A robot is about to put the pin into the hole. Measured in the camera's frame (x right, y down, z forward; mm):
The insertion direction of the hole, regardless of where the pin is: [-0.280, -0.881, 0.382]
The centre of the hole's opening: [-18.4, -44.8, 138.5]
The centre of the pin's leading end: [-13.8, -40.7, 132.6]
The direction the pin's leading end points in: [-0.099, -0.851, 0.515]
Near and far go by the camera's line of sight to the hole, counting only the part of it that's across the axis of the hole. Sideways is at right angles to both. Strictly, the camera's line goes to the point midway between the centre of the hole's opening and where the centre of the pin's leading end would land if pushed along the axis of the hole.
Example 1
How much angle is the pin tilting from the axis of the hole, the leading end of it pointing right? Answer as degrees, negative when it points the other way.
+10

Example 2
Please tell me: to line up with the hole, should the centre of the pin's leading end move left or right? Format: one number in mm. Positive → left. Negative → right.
+3.1

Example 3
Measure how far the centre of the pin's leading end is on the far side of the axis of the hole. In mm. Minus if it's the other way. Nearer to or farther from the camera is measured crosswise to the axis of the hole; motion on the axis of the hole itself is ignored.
-3.6

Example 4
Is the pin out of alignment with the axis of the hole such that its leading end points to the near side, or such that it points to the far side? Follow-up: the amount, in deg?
far side, 9°
